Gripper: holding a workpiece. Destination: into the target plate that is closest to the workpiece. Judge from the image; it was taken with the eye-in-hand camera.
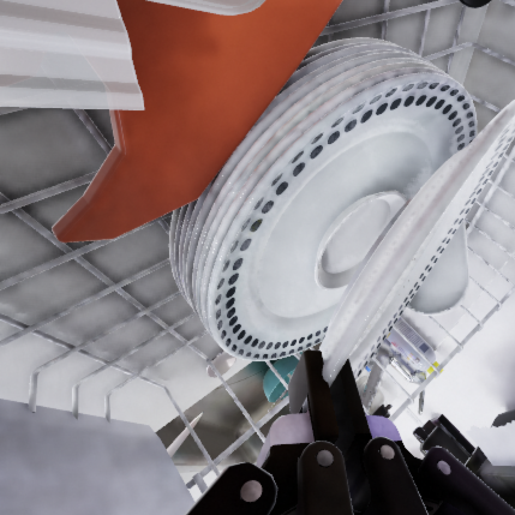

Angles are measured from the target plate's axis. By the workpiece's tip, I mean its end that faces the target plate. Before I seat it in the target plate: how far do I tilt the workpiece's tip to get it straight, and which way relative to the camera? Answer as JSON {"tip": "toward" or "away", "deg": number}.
{"tip": "away", "deg": 10}

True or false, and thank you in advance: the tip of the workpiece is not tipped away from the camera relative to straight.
True

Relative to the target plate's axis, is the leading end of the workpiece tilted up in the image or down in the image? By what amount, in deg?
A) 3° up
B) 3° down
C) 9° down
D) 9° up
C

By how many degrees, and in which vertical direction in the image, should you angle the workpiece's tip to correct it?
9° up

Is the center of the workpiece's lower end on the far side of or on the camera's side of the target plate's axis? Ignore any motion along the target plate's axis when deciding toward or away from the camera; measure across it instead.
Camera's side
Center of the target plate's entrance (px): (368, 250)
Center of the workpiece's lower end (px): (383, 267)
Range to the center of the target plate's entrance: 26.1 cm
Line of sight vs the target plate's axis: 66°
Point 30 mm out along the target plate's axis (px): (393, 273)
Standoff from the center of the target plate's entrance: 28.5 mm
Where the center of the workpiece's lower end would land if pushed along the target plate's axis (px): (358, 244)
